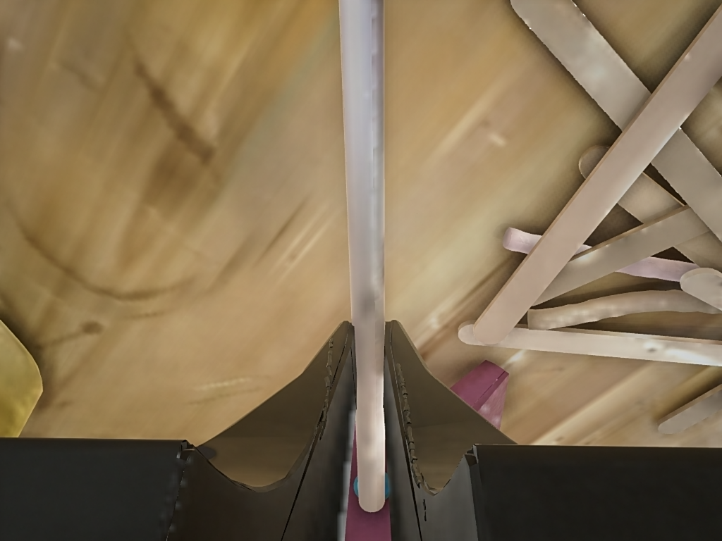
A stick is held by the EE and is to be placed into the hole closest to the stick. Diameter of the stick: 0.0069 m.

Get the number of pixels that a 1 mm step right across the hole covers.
3.6
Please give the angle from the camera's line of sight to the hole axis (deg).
32
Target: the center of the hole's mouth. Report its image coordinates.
[373, 485]
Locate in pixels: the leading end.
[371, 501]
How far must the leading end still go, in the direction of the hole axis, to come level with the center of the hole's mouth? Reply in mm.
2.3 mm
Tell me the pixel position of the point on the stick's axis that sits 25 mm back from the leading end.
[370, 441]
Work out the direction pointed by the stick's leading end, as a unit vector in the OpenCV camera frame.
[0.02, 0.80, 0.60]
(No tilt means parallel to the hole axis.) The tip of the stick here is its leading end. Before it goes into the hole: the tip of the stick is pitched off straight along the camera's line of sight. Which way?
Toward the lens
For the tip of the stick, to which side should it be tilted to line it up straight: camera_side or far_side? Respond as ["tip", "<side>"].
["tip", "far_side"]
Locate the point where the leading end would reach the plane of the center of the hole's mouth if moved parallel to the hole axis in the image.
[371, 505]
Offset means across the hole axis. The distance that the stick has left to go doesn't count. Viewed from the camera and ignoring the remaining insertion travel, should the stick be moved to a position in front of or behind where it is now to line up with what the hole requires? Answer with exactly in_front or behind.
behind
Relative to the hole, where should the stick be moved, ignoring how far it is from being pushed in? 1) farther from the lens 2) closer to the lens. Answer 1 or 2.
1
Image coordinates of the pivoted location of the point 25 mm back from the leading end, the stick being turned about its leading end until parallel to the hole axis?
[369, 445]
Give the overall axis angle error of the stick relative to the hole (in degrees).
3
